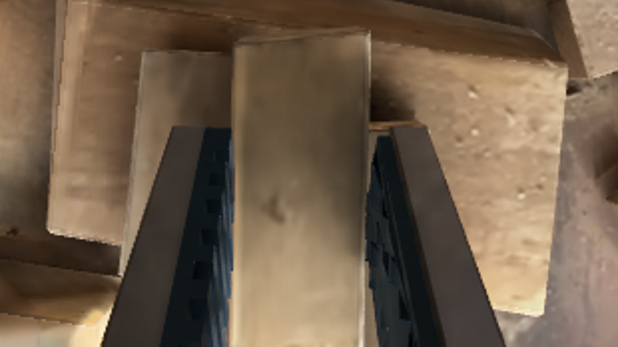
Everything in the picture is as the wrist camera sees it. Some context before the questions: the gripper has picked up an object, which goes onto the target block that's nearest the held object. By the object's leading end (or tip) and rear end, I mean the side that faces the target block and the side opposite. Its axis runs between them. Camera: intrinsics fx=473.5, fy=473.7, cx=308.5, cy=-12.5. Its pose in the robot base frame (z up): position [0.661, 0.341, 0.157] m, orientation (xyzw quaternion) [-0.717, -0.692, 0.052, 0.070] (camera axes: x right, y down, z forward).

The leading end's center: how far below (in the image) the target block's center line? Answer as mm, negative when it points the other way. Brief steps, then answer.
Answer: Leading end at [297, 166], target block at [190, 161]
Gap along the axis ≈ 5.6 mm
Pushed straight on, it lands at [297, 161]
Its miss has a component of 0.2 px up in the image
Scale that way ≈ 5.25 px/mm
Offset = 0.2 / 5.25 = 0.0 mm
So: 0.0
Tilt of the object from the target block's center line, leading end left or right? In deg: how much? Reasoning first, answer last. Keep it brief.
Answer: Leading end at [297, 166]
10 mm back along its center line: [298, 188]
If it were straight, that would be at [297, 178]
The difference has a component of 1.0 px right
At about 5.97 px/mm, that's 1.0 / 5.97 = 0.2 mm
Its rear end leans asin(0.2 / 10) = 1° that way, so its leading end points left
So: Left, 1°
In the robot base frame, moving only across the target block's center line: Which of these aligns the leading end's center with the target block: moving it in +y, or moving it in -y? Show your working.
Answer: Move right ≈ -21.2 mm, along [0.04, 1.00, 0.00]
Move down in the image ≈ 0.0 mm, along [1.00, -0.04, 0.00]
y: -21.2 × 1.0 + 0.0 × -0.04 = -21.2 mm
So: -y
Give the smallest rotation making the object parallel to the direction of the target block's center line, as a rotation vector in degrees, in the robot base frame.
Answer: [1, -9, 0]
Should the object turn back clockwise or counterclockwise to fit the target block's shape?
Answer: clockwise
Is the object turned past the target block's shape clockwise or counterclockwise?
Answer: counterclockwise
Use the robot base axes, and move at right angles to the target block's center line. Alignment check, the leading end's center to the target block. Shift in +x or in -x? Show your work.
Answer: Move right ≈ -21.2 mm, along [0.04, 1.00, 0.00]
Move down in the image ≈ 0.0 mm, along [1.00, -0.04, 0.00]
x: -21.2 × 0.04 + 0.0 × 1.0 = -0.8 mm
So: -x
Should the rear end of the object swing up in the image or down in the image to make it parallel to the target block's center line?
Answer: Up
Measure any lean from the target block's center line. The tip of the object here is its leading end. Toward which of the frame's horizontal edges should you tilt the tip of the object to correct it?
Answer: Toward the bottom edge
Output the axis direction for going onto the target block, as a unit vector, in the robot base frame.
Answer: [0.00, 0.00, -1.00]
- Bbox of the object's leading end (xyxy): [236, 27, 360, 310]
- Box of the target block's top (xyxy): [115, 46, 260, 286]
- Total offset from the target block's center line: 21.2 mm
